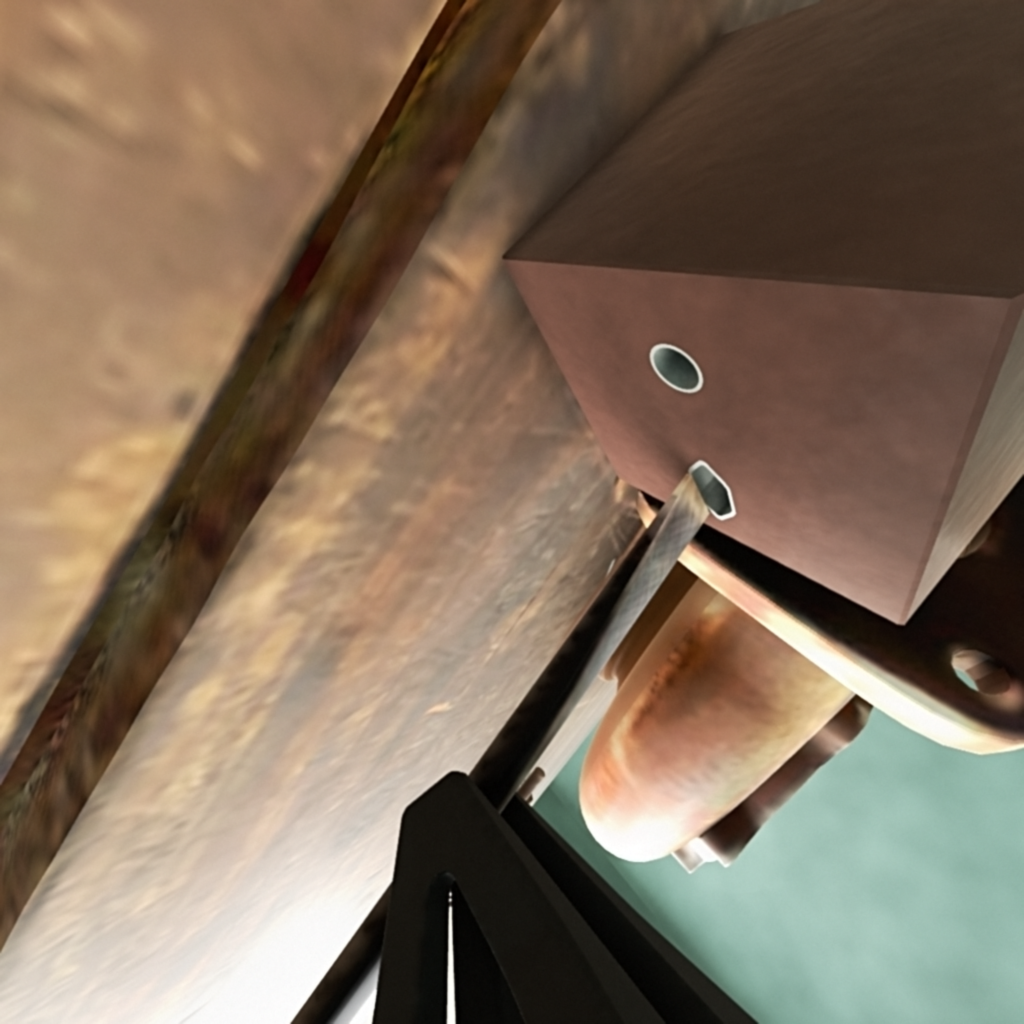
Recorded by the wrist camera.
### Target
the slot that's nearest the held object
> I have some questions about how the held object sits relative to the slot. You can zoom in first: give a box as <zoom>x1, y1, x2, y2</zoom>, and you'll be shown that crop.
<zoom>490, 380, 790, 680</zoom>
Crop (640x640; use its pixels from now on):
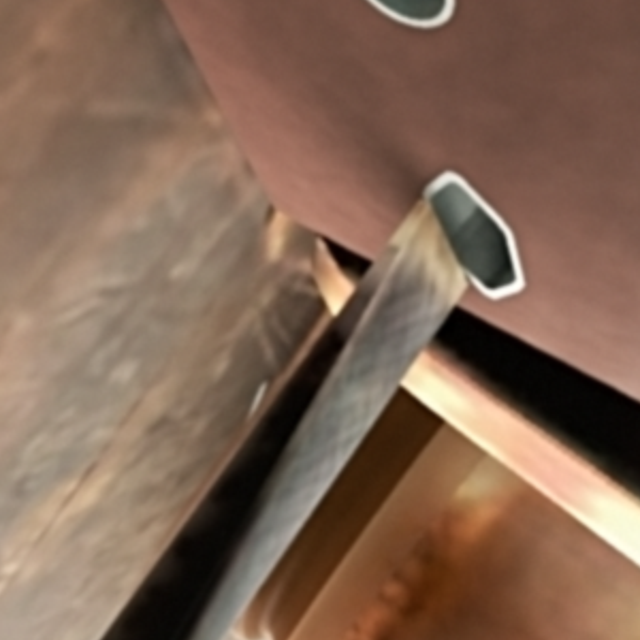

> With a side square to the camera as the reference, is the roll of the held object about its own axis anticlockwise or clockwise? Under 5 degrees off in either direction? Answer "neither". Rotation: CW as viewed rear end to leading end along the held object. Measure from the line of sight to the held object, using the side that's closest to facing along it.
anticlockwise

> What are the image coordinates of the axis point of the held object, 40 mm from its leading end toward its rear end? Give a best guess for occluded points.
[211, 571]

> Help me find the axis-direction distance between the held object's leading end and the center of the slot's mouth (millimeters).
0.9 mm

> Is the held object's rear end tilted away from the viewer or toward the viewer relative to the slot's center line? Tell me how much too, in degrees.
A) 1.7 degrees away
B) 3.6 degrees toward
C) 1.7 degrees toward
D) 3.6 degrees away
A

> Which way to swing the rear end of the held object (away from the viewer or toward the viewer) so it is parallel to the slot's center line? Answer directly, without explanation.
toward

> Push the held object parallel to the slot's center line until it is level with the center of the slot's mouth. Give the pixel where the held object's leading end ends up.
[451, 237]

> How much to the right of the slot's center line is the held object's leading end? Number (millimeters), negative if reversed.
-1.7

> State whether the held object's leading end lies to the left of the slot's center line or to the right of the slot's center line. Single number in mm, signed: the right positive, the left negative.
-1.7

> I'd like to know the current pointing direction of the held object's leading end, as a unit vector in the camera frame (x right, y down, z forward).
[0.60, -0.79, 0.09]

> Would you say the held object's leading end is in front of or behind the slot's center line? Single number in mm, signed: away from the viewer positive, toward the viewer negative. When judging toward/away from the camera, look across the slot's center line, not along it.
2.9

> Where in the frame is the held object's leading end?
[445, 244]

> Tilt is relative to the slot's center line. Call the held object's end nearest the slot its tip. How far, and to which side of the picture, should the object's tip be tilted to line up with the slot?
5.3° to the right

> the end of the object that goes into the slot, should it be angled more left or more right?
right
